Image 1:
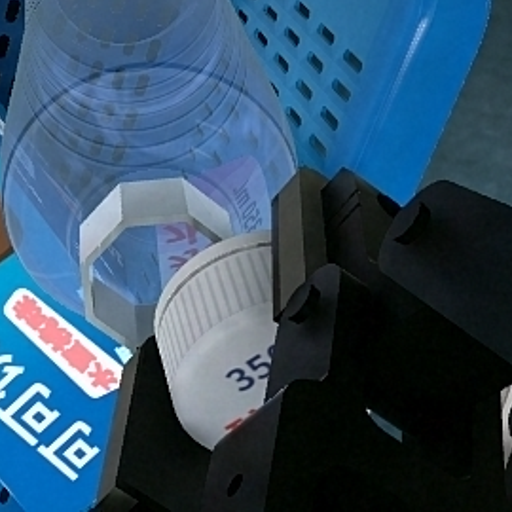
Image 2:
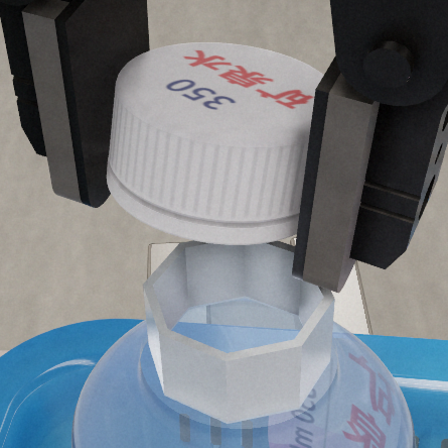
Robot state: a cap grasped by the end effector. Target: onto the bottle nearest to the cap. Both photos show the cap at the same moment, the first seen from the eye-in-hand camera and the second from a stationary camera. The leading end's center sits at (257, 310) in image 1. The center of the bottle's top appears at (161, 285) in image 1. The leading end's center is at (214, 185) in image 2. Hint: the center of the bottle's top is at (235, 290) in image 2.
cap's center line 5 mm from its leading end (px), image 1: (265, 333)
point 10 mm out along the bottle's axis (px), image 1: (165, 318)
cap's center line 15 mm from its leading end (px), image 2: (228, 95)
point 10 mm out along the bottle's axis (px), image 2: (234, 238)
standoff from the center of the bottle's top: 8.3 mm
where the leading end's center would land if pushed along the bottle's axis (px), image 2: (216, 227)
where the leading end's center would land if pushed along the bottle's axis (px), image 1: (250, 283)
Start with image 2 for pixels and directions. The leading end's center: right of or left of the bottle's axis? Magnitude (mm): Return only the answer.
left, 2.7 mm
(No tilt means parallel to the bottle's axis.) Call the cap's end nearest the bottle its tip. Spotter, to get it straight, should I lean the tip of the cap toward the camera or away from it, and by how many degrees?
Away from the camera, 8°
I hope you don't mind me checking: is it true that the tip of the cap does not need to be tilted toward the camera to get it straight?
Yes
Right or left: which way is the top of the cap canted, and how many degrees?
Right, 9 degrees
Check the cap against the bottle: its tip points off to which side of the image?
Left
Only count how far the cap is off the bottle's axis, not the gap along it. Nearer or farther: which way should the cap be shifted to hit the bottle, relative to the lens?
Nearer
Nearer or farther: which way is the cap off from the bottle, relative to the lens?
Farther
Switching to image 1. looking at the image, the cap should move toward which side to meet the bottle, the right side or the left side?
the left side
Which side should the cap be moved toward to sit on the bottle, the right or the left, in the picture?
left
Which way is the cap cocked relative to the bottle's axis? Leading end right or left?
left
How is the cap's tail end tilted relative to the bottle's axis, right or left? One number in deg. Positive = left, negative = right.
-4
